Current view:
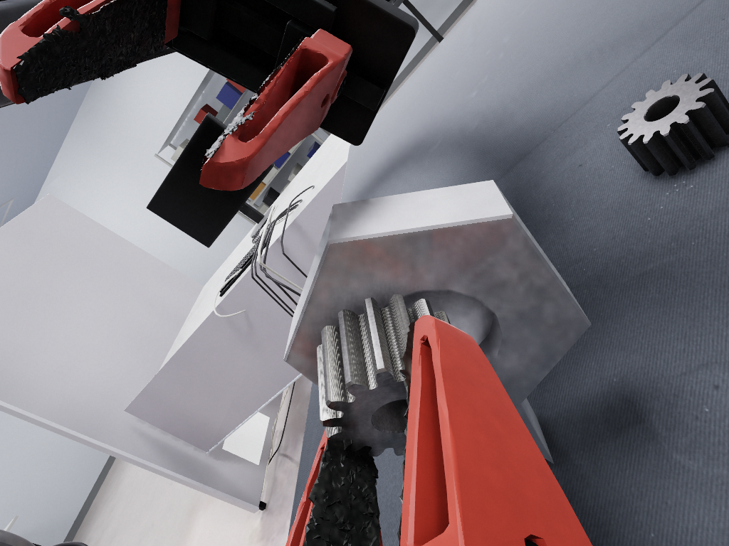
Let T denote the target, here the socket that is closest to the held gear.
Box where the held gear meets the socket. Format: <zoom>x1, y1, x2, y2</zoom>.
<zoom>140, 40, 590, 490</zoom>
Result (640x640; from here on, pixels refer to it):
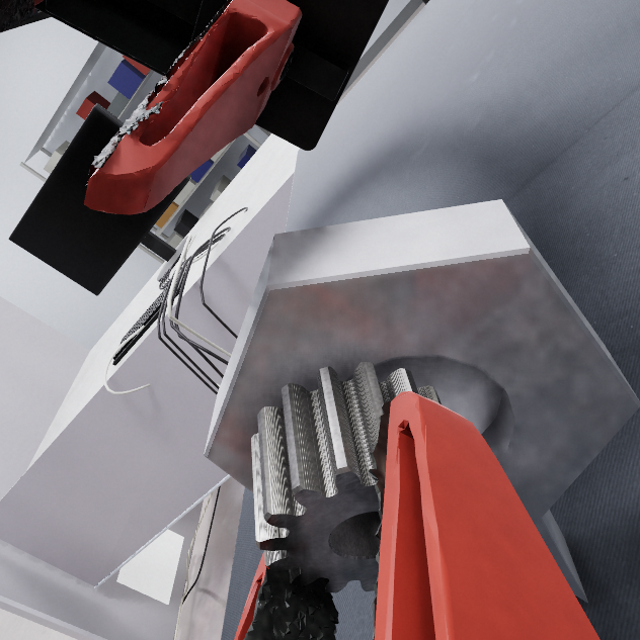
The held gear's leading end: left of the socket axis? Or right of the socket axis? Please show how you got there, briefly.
Leading end at (348, 432), socket at (414, 432)
Gap along the axis ≈ 4.0 mm
Pushed straight in, it lands at (348, 419)
Its miss has a component of 64.9 px left
Scale that way ≈ 4.49 px/mm
Offset = 64.9 / 4.49 = 14.5 mm
Final answer: Left
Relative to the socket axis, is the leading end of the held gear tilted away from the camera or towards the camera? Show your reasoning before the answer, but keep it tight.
If it were straight, the held gear would be seen about 44° from end-on
It's seen about 50° from end-on
Its back end leans 50 - 44 = 6° away from the camera, so its leading end points towards the camera
Final answer: Towards
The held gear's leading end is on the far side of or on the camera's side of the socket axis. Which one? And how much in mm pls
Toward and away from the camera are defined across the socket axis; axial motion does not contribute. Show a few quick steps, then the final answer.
Leading end at (348, 432), socket at (414, 432)
Gap along the axis ≈ 4.0 mm
Pushed straight in, it lands at (348, 419)
Its miss has a component of 19.1 px towards the camera
Scale that way ≈ 3.28 px/mm
Offset = 19.1 / 3.28 = 5.8 mm
Final answer: Camera's side, 5.8 mm
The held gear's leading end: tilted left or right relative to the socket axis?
Left
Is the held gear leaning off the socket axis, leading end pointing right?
No
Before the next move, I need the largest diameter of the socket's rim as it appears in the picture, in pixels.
198 px
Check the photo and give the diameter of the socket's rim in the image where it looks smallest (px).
142 px
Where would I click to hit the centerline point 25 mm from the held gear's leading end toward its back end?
(369, 534)
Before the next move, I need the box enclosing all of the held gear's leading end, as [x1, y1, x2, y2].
[252, 360, 443, 491]
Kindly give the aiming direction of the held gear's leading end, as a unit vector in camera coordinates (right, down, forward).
[-0.12, -0.63, 0.77]
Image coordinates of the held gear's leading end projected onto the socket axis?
(416, 445)
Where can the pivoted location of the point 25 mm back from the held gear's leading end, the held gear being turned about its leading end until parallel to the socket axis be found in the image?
(352, 528)
